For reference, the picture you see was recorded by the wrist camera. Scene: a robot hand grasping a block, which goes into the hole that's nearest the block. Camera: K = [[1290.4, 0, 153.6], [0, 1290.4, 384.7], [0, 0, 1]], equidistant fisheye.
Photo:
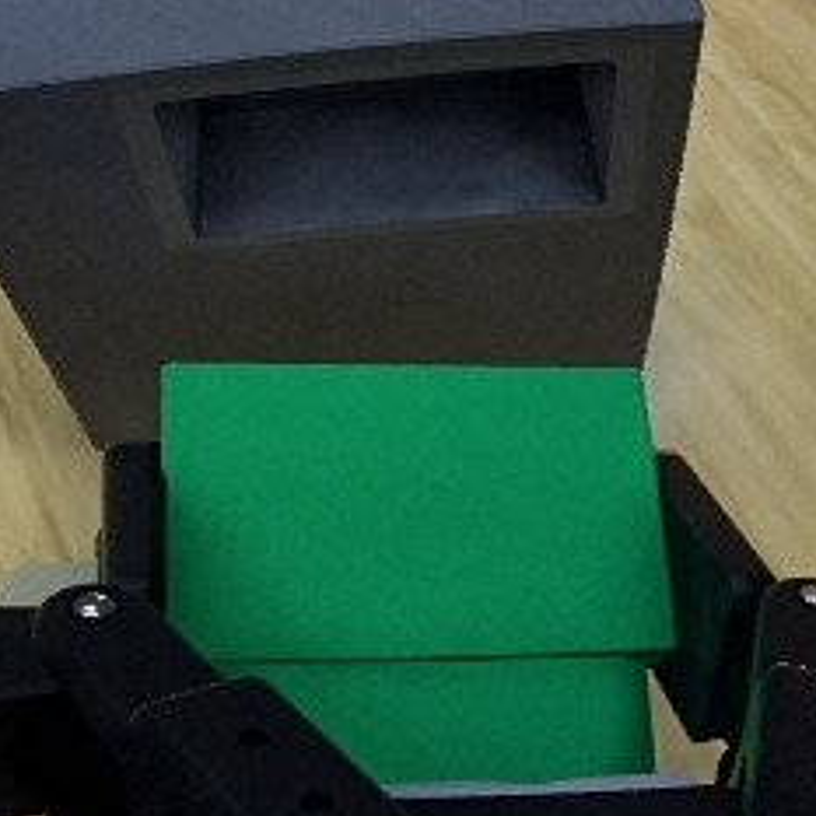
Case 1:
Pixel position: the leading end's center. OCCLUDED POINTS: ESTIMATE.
(391, 415)
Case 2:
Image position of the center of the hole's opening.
(392, 154)
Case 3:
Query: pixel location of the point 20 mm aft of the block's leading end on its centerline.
(400, 555)
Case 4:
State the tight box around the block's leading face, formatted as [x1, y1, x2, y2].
[160, 361, 644, 459]
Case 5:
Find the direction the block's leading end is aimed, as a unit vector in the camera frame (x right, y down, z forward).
[0.01, -0.90, 0.43]
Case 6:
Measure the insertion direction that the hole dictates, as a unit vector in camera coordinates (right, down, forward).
[0.04, -0.87, 0.49]
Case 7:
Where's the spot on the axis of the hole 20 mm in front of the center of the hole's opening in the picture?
(401, 268)
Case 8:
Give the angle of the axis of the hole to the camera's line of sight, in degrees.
51
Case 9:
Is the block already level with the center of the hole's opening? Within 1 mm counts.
No
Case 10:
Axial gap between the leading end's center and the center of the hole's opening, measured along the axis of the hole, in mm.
37.0 mm
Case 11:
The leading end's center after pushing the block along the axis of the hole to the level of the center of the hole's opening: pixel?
(377, 200)
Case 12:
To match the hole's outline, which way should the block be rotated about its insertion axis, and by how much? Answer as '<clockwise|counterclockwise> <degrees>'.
counterclockwise 13
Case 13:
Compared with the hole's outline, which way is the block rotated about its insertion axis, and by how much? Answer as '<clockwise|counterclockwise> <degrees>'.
clockwise 13
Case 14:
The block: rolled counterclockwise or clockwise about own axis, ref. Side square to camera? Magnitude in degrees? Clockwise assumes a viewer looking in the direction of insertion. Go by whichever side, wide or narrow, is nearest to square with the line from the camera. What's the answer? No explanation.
12 degrees clockwise
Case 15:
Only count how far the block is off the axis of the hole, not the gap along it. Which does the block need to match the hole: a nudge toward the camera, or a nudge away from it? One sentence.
It needs a nudge toward the camera.
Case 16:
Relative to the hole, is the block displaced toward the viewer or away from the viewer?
Away from the viewer
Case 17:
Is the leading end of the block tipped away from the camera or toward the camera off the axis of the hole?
Toward
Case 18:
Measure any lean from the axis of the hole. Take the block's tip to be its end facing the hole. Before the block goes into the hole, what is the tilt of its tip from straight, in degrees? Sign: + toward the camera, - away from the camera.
+4°
